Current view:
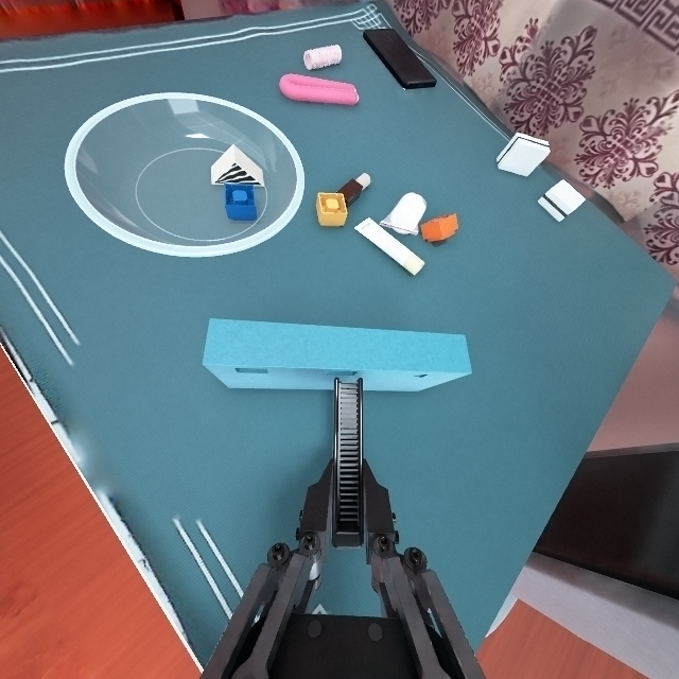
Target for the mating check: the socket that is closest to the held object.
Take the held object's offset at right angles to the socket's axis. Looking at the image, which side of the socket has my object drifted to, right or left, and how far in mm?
Right, 4.7 mm
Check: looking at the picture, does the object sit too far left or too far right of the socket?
Too far right
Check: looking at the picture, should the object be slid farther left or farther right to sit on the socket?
Farther left
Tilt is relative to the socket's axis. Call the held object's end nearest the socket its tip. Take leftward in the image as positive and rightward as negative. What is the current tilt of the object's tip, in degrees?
-2°
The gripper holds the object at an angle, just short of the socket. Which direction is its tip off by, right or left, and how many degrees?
Right, 2 degrees
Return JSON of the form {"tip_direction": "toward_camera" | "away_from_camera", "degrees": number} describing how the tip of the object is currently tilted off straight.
{"tip_direction": "toward_camera", "degrees": 6}
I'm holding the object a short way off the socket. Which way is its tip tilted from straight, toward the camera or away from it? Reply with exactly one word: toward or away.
toward
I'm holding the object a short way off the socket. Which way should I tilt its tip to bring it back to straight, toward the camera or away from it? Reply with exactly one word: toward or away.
away
